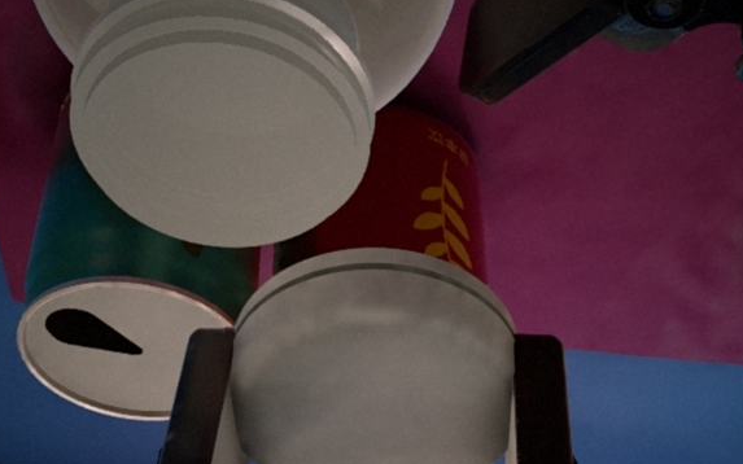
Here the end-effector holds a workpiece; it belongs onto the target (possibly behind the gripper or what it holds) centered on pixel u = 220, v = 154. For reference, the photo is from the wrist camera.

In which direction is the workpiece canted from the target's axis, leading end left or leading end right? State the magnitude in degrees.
1 degree right

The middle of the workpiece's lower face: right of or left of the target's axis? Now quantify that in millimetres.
21.6 mm right

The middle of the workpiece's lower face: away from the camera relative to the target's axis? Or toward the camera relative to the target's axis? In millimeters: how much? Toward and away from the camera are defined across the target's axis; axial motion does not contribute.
20.2 mm away

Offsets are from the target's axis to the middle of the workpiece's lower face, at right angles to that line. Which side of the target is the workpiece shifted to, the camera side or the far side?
The far side, 20.2 mm.

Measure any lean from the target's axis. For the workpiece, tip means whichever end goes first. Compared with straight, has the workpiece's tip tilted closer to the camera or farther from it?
Farther from the camera.
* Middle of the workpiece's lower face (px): [375, 357]
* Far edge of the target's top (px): [224, 248]
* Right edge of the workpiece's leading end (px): [517, 366]
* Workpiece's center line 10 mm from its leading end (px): [375, 411]
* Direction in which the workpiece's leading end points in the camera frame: [-0.02, -0.74, 0.67]
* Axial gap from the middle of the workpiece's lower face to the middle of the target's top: 16.2 mm
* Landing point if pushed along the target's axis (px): [375, 268]
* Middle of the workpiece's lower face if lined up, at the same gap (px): [211, 247]
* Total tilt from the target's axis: 7 degrees
